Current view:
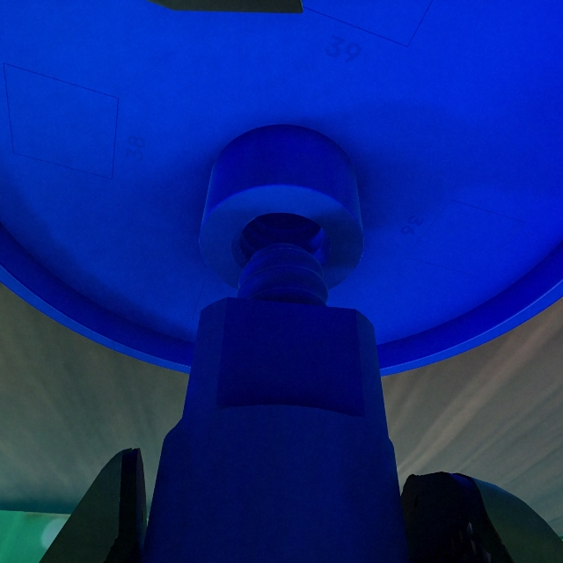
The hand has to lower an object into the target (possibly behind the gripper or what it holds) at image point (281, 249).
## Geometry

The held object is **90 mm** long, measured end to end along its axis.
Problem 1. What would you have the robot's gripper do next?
It's lined up and straight, so slide it straight in.
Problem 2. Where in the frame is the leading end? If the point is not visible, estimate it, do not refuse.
(282, 265)
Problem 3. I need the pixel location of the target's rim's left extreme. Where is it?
(232, 247)
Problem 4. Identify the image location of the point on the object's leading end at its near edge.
(283, 240)
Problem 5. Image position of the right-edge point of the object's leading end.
(317, 266)
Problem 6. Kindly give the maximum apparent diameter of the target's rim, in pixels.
98 px
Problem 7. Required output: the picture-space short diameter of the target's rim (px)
68 px
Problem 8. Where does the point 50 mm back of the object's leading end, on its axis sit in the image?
(277, 460)
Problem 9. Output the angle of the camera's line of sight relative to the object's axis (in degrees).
47.3 degrees
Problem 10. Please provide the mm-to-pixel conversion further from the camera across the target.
2.6
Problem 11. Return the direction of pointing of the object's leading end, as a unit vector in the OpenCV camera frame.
[0.02, -0.76, 0.65]
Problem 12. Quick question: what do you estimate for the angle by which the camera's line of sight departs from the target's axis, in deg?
46.0 degrees
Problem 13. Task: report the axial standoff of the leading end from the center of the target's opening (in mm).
5.8 mm
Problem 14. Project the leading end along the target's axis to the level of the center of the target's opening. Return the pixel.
(283, 249)
